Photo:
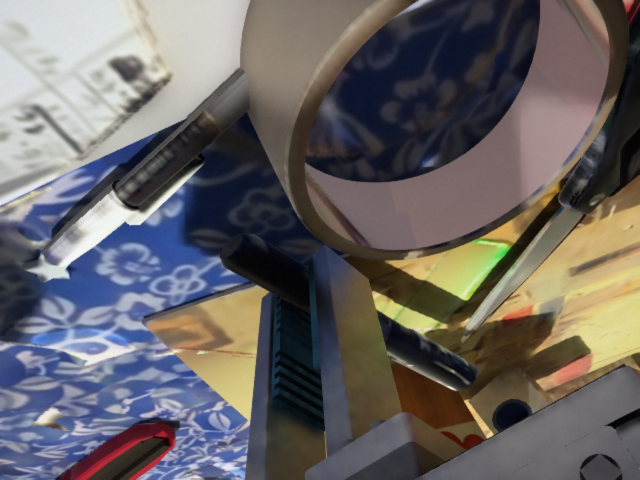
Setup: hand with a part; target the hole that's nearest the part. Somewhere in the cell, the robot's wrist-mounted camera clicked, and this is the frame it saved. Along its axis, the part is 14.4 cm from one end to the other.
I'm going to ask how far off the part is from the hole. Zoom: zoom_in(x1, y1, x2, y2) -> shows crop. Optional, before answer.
zoom_in(360, 260, 580, 480)
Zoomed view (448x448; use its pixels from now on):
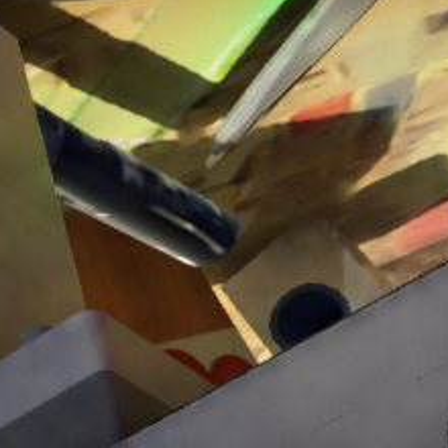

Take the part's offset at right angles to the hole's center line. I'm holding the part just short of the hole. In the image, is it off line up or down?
up

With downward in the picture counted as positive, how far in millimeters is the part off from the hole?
-6.0 mm
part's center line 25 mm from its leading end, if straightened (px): (167, 214)
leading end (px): (212, 240)

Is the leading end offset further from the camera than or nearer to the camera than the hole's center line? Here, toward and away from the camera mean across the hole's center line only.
nearer

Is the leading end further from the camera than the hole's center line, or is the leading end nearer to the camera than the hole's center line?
nearer
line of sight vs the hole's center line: 19.0°

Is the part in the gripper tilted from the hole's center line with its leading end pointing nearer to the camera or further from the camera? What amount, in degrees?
7.4° nearer

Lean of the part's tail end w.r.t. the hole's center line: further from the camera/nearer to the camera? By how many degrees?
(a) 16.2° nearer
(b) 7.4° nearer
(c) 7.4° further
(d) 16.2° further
c
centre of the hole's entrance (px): (309, 319)
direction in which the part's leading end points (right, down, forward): [0.67, 0.45, 0.59]
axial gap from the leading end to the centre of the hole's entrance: 85.6 mm
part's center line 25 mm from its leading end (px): (156, 207)
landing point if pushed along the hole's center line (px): (326, 305)
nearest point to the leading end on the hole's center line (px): (192, 258)
